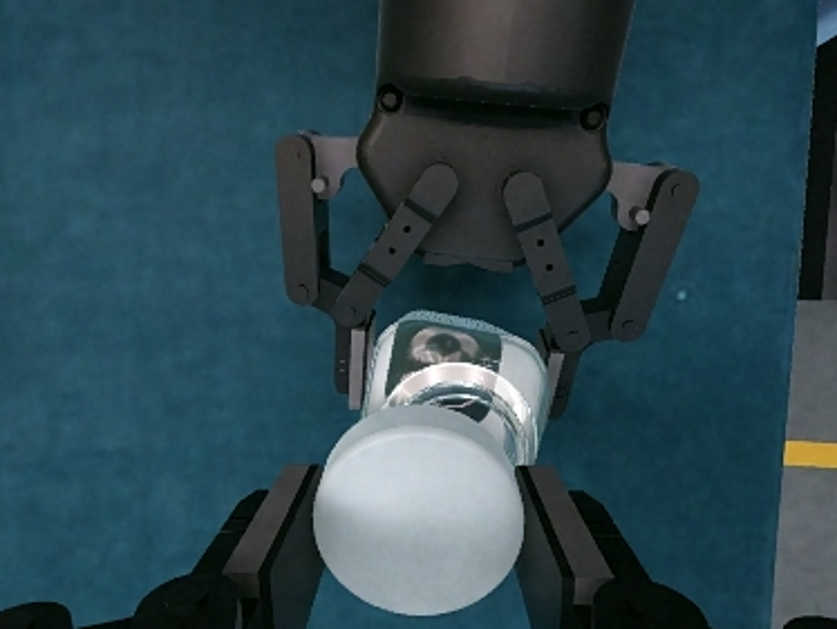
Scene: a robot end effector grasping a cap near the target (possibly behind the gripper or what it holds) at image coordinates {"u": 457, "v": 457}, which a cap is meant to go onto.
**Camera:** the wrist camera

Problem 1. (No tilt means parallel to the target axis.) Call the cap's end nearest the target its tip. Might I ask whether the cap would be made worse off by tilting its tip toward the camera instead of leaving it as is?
Yes

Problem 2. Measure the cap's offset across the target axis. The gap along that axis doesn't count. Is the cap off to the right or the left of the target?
It's off to the left.
